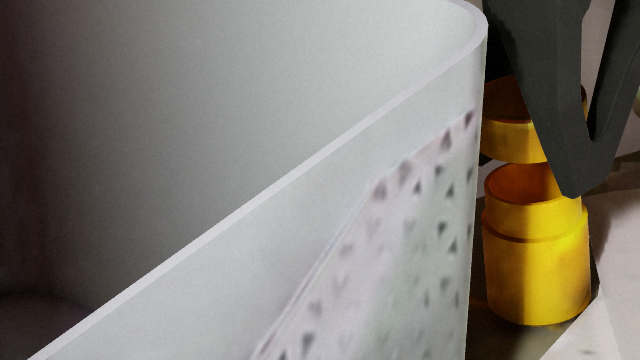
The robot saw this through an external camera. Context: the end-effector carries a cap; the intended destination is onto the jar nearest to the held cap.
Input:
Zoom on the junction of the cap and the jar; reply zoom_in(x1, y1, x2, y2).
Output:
zoom_in(450, 80, 620, 250)
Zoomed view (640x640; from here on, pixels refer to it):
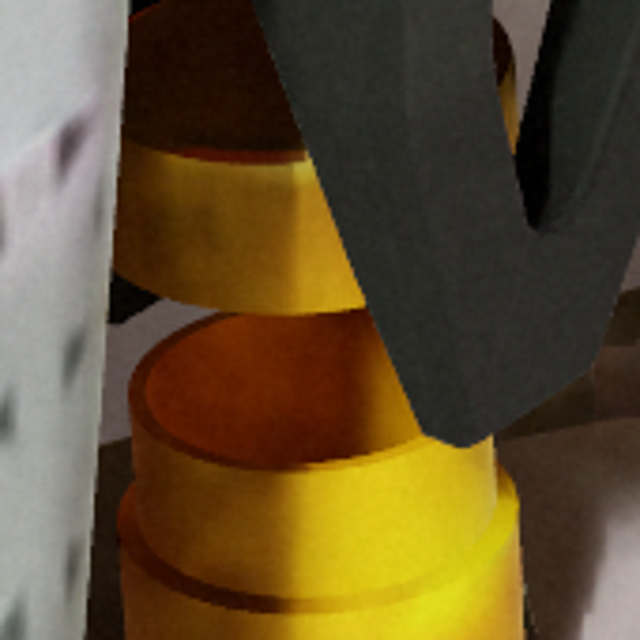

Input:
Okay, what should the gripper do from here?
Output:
Shift the cap 3.7 mm away from the camera. Then slide it straight on.

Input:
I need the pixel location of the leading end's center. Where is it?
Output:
(305, 209)

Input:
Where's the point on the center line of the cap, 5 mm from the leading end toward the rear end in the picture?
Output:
(300, 143)

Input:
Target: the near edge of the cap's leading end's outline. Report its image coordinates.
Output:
(312, 313)

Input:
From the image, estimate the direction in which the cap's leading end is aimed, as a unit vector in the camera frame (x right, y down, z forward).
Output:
[0.13, 0.87, 0.48]

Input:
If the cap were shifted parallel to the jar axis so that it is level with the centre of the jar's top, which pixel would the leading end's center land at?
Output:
(318, 408)

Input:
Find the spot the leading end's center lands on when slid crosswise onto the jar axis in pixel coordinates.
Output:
(295, 184)

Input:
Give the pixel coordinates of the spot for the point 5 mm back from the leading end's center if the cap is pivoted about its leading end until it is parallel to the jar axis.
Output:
(301, 142)
